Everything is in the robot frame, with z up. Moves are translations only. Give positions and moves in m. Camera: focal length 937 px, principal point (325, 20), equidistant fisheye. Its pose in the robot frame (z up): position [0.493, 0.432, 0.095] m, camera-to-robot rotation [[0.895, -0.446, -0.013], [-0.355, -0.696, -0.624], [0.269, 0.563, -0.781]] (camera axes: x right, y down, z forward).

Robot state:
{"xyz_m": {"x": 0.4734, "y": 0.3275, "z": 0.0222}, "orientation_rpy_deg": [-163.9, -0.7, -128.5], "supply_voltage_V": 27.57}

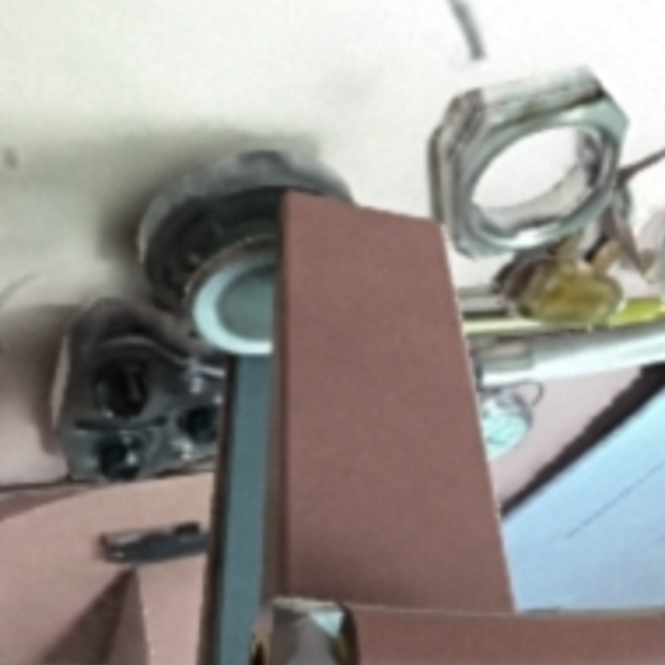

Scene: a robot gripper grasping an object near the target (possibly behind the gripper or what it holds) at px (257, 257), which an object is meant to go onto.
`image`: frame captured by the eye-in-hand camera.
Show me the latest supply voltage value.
27.57 V
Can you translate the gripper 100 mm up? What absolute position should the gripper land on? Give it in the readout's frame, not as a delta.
{"x": 0.4734, "y": 0.3275, "z": 0.1222}
